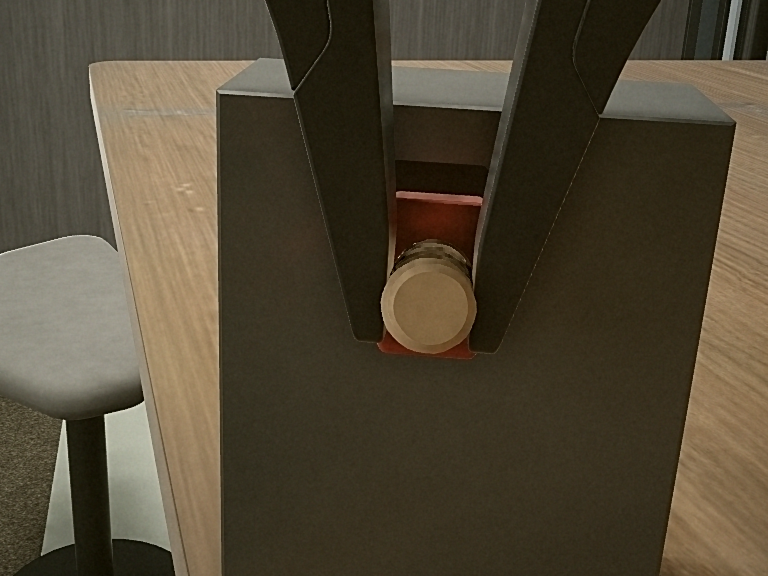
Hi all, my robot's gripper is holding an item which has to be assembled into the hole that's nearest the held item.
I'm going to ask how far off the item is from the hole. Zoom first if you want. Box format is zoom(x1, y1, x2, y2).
zoom(230, 80, 620, 470)
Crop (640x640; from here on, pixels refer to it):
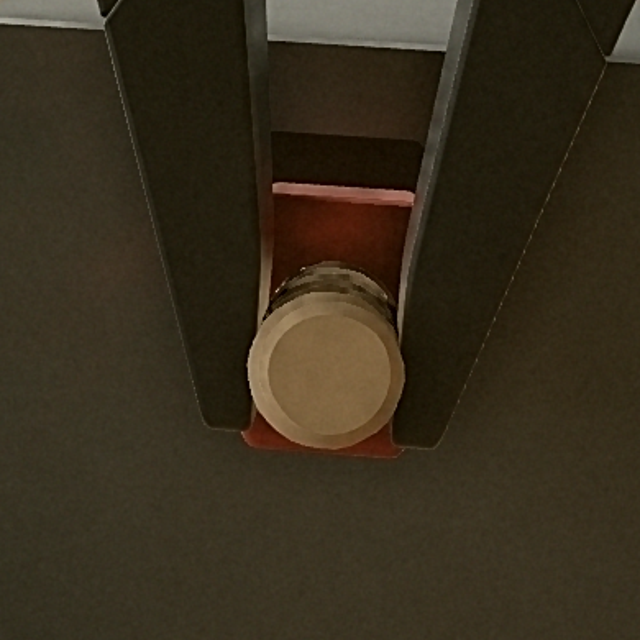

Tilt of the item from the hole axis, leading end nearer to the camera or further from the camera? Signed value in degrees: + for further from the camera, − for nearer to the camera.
+10

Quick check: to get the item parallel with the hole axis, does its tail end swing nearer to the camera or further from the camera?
further

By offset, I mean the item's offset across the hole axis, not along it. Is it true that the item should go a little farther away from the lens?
No

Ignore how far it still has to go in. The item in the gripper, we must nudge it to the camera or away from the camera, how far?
To the camera, 2.5 mm.
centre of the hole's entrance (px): (331, 268)
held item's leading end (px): (334, 307)
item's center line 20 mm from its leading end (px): (329, 343)
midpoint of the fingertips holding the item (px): (334, 429)
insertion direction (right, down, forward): [0.08, -0.35, 0.93]
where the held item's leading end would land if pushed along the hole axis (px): (336, 292)
